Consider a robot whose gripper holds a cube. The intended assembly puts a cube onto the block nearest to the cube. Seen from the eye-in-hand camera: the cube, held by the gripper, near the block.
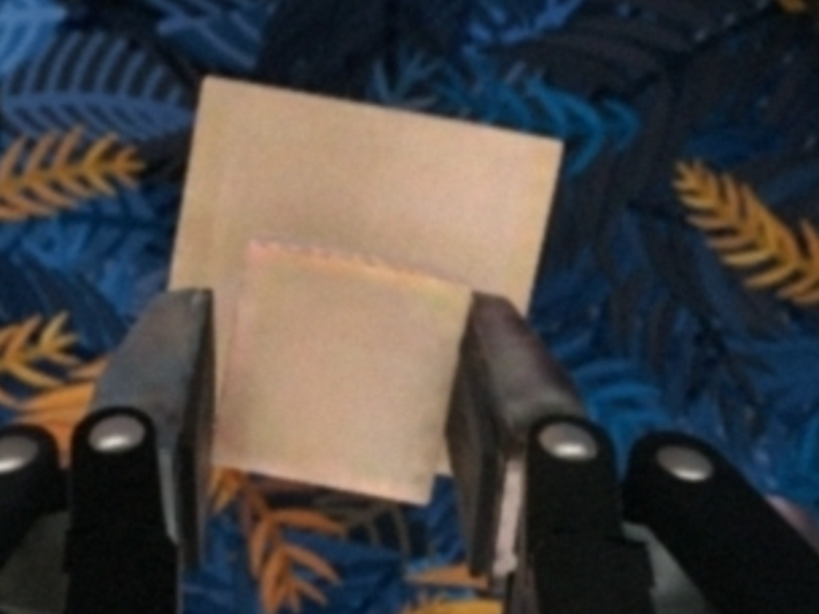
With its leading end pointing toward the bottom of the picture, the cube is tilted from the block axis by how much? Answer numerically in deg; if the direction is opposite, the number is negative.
4
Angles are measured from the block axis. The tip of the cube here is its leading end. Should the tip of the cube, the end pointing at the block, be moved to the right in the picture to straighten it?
No
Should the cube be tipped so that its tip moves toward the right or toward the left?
Its tip should move toward the left.
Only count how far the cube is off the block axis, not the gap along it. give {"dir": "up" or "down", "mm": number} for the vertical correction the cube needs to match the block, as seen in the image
{"dir": "up", "mm": 5.8}
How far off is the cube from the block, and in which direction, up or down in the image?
5.8 mm down
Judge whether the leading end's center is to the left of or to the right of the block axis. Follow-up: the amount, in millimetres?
4.2 mm left
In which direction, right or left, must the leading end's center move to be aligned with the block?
Right
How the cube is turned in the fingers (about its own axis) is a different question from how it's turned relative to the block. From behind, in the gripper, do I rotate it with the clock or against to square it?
against
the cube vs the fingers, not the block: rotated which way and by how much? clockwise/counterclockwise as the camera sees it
clockwise, 10°
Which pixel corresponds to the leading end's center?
(334, 341)
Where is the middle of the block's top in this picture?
(351, 287)
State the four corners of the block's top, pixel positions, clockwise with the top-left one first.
(202, 76), (566, 140), (490, 483), (143, 428)
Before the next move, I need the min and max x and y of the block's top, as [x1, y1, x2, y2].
[143, 76, 566, 483]
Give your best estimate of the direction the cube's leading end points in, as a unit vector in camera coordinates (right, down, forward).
[0.06, -0.11, 0.99]
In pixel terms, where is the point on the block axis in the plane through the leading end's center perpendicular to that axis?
(362, 304)
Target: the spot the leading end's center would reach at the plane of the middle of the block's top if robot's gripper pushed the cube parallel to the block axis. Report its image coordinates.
(325, 321)
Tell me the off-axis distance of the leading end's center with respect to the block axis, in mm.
7.1
